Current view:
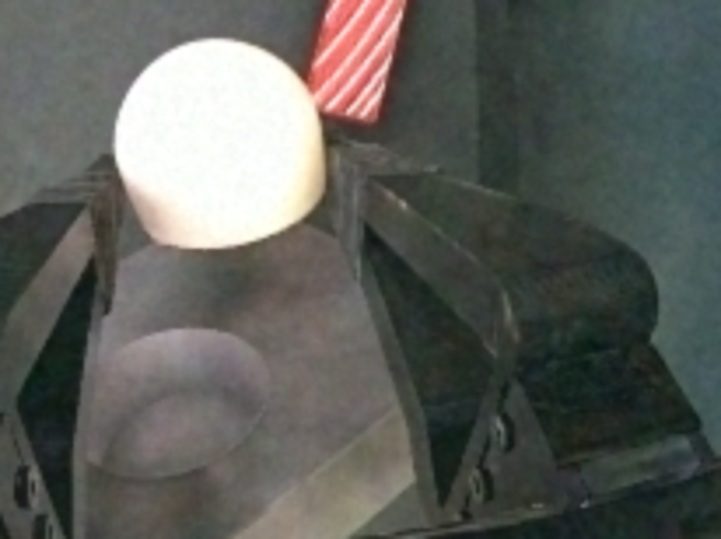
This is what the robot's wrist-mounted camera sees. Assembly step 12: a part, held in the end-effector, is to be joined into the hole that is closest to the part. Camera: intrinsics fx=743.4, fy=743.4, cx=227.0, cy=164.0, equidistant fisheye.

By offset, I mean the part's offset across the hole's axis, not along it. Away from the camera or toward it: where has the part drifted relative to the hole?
Away from it
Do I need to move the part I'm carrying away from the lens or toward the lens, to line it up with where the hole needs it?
I need to move it toward the lens.
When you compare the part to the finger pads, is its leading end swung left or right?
right
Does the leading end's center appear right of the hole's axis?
yes
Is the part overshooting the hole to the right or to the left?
right
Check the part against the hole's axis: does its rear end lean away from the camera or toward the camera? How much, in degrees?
away, 1.4 degrees
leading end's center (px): [232, 200]
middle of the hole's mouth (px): [167, 396]
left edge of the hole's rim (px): [67, 423]
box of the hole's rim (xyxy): [68, 328, 269, 477]
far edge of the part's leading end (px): [215, 163]
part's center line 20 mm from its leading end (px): [210, 106]
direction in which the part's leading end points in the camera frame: [0.21, 0.88, 0.43]
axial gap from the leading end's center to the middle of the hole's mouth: 29 mm
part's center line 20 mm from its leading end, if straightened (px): [210, 107]
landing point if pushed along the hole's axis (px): [260, 312]
